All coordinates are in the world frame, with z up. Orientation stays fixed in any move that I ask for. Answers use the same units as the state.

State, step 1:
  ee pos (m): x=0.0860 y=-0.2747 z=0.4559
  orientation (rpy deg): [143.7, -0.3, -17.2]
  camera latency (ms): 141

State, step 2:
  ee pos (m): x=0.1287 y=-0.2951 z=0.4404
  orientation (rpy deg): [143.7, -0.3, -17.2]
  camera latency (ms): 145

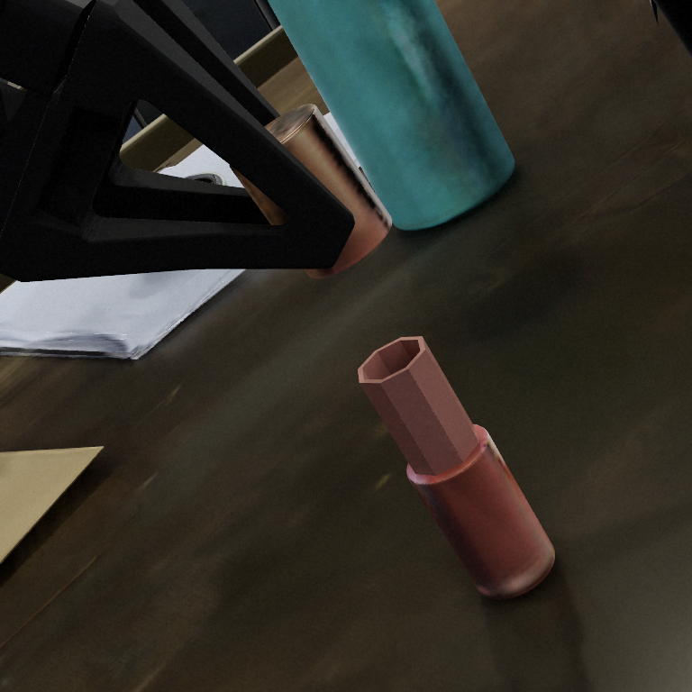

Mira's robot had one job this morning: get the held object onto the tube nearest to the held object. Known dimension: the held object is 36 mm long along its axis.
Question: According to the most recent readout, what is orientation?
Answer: [143.7, -0.3, -17.2]

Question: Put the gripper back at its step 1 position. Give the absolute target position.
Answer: x=0.0860 y=-0.2747 z=0.4559

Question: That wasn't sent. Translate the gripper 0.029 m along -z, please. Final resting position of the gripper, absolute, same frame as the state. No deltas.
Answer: x=0.1287 y=-0.2951 z=0.4114

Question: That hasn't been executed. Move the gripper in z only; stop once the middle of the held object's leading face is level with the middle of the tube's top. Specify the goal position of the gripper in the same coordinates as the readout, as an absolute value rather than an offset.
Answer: x=0.1287 y=-0.2951 z=0.4102
